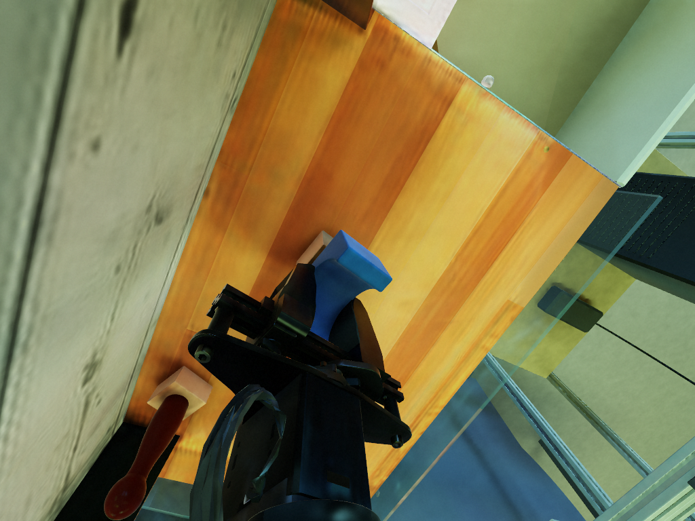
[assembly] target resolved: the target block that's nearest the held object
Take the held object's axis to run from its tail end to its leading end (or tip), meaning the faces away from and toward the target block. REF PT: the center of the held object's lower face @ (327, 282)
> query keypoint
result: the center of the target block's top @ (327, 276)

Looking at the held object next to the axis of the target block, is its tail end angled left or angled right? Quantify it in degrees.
Right, 5 degrees
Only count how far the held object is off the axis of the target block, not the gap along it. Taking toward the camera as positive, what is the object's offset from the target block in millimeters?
-2.1 mm
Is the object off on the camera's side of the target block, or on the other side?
the other side
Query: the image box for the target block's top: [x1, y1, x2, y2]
[292, 243, 361, 306]
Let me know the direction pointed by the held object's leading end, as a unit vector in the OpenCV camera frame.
[-0.17, -0.38, 0.91]
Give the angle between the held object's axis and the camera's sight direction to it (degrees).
28 degrees
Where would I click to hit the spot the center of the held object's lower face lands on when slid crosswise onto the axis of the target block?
(327, 279)
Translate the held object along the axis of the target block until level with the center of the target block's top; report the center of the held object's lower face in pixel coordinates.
(327, 279)
